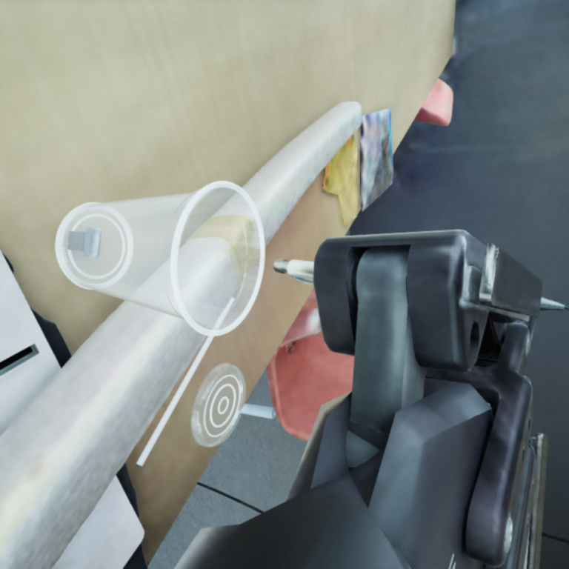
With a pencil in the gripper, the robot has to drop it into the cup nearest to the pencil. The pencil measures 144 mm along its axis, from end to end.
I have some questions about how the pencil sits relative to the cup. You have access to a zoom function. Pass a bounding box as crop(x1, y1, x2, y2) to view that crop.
crop(120, 120, 380, 380)
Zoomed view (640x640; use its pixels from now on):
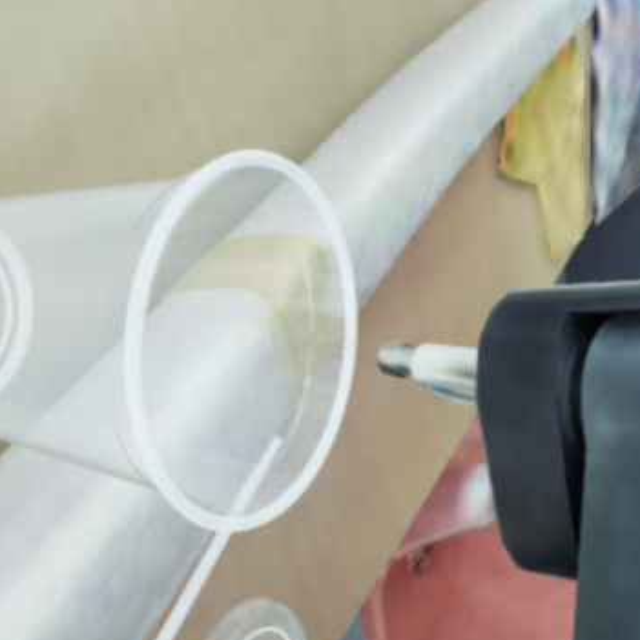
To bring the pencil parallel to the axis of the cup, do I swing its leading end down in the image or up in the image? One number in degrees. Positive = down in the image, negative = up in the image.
1
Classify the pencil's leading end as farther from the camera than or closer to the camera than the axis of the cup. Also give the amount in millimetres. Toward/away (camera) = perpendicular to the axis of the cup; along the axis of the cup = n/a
7 mm farther
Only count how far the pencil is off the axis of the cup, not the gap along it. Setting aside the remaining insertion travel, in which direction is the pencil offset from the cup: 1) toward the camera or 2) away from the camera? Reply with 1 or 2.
2
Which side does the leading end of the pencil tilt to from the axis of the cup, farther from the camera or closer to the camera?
Farther
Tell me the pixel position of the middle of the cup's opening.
(266, 345)
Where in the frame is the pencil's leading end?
(387, 358)
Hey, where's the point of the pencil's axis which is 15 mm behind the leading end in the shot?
(434, 364)
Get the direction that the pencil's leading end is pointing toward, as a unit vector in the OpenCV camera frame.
[-0.73, -0.13, 0.67]
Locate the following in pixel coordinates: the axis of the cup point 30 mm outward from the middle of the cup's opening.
(372, 356)
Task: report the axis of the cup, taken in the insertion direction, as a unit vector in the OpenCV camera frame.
[-0.89, -0.11, 0.44]
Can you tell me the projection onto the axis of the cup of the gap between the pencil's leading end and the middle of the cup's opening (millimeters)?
30
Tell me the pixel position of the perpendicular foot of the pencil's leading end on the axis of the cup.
(373, 356)
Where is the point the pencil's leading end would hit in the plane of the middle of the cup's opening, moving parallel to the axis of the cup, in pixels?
(282, 347)
